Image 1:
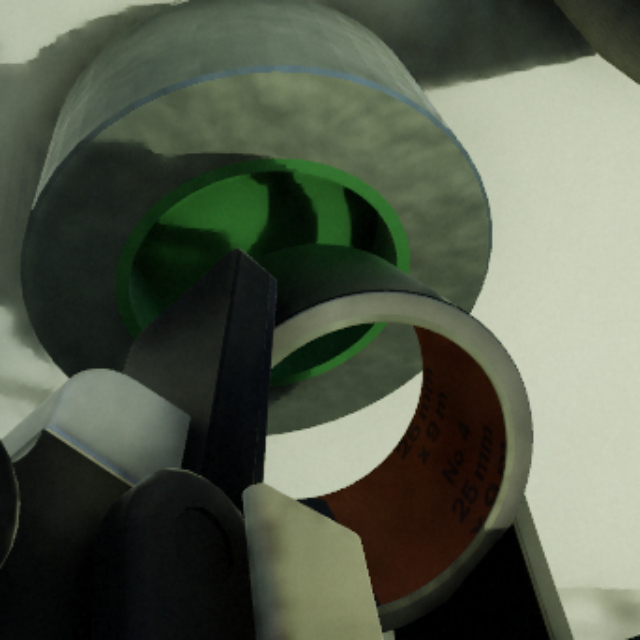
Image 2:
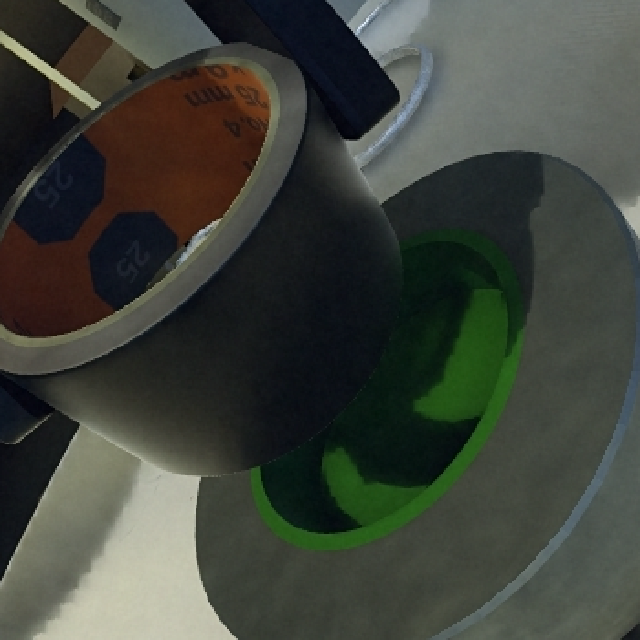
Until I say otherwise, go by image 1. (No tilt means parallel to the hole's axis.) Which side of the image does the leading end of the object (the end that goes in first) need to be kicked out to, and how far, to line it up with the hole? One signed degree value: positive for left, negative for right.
-10°
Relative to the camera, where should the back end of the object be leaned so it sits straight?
Away from the camera
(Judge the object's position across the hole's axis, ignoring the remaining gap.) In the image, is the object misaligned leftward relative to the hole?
No
